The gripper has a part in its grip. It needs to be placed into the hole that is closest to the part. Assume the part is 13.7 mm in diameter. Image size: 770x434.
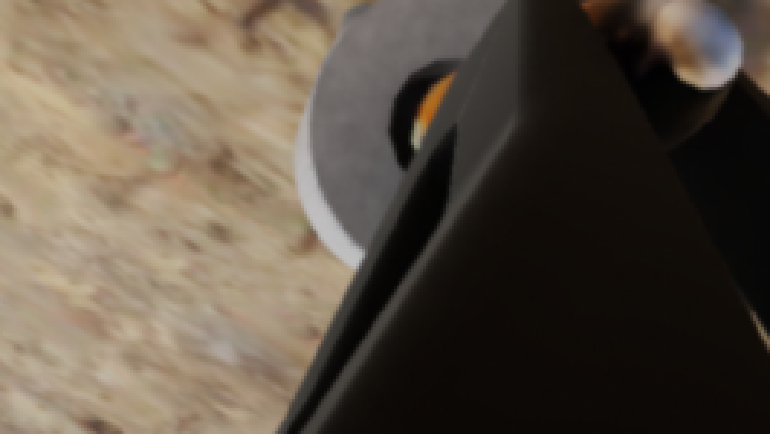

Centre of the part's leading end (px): (473, 137)
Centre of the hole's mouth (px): (458, 127)
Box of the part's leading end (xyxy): [411, 72, 532, 205]
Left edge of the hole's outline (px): (388, 126)
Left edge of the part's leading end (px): (410, 135)
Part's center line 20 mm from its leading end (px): (548, 109)
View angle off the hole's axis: 12 deg
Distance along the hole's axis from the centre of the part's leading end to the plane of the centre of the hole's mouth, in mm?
Can't tell exactly from nearly end-on: probably 0 to 13 mm. A side view would settle it.
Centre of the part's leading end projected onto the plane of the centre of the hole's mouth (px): (463, 142)
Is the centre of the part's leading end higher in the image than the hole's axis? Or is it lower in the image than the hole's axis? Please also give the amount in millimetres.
Lower, 1.6 mm
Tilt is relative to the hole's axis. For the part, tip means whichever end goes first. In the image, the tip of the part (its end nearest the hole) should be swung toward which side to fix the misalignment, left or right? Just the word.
right
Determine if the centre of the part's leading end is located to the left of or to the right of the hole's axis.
Right
